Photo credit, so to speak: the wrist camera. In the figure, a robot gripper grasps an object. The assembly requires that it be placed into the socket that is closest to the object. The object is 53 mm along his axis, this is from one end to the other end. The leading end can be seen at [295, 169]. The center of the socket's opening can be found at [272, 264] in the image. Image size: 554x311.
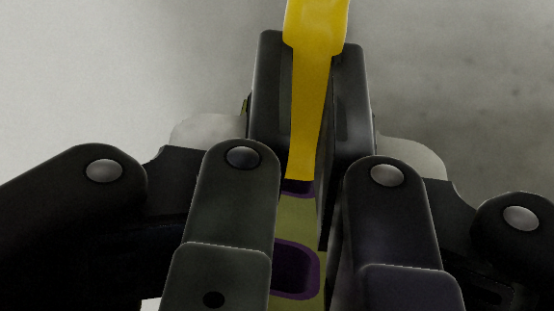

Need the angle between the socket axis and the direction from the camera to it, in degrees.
55.5 deg
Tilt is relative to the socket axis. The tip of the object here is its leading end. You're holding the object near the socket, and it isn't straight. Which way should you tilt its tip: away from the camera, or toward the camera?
toward
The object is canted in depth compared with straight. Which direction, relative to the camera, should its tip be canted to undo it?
Toward the camera
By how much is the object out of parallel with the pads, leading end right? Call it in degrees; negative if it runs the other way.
1.0
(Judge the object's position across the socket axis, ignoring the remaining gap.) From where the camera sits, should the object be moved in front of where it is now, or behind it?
in front
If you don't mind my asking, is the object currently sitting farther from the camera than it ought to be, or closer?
farther
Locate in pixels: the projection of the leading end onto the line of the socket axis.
[294, 176]
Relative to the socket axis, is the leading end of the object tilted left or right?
right
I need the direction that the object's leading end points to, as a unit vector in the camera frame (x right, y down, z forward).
[-0.08, 0.86, 0.50]
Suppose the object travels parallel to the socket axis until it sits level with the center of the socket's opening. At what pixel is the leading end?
[273, 255]
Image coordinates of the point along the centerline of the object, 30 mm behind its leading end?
[312, 44]
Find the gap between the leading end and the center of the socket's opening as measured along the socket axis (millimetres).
22.1 mm
